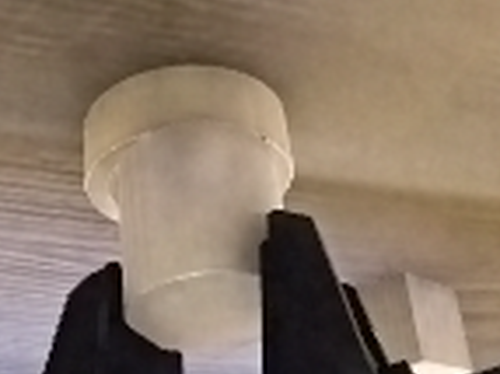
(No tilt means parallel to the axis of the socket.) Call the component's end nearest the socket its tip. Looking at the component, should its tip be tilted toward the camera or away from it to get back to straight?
toward
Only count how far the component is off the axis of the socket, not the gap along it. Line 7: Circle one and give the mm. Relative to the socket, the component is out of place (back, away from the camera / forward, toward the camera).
Forward, toward the camera, 11.1 mm
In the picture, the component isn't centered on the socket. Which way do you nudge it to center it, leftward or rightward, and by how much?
Leftward, 1.6 mm
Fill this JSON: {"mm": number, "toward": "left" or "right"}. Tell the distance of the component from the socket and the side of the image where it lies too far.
{"mm": 1.6, "toward": "right"}
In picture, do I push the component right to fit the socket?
No
